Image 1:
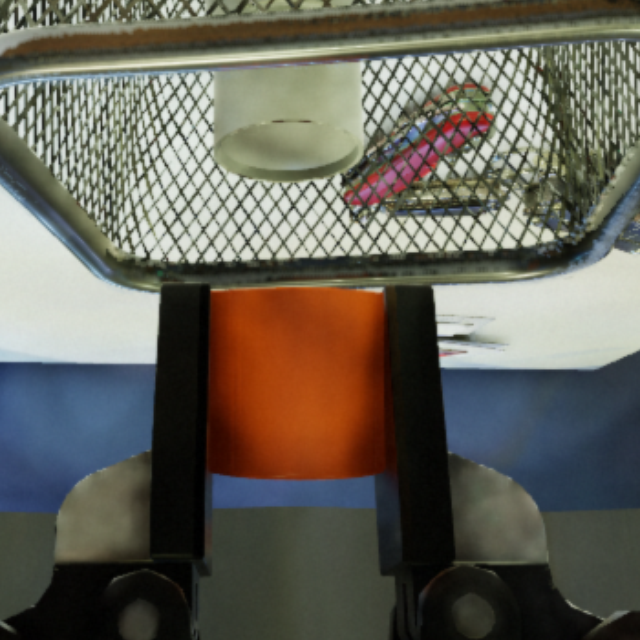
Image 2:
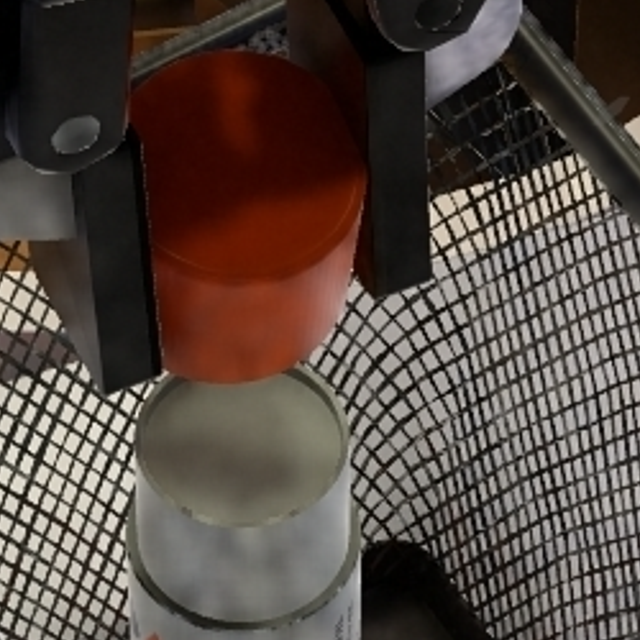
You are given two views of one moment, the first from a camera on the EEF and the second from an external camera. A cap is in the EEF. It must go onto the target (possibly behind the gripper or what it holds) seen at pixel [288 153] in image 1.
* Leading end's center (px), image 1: [294, 294]
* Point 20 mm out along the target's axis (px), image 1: [290, 274]
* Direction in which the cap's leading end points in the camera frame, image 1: [0.00, -1.00, 0.09]
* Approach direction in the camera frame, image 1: [-0.01, -0.96, 0.28]
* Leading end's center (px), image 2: [221, 268]
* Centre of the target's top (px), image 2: [241, 437]
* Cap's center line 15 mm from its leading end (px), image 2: [230, 206]
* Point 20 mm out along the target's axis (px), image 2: [239, 332]
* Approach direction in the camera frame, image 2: [0.02, 0.54, 0.84]
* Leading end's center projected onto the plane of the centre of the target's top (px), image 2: [224, 400]
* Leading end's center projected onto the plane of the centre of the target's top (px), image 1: [291, 139]

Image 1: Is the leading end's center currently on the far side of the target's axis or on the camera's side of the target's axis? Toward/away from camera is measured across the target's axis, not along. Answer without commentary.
Camera's side

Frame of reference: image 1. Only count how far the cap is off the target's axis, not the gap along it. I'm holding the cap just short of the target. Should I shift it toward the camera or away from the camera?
I should shift it away from the camera.

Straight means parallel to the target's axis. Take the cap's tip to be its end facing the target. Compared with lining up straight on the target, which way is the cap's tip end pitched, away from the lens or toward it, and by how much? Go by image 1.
Toward the lens, 12°

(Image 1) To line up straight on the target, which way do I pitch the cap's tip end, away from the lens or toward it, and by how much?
Away from the lens, 12°
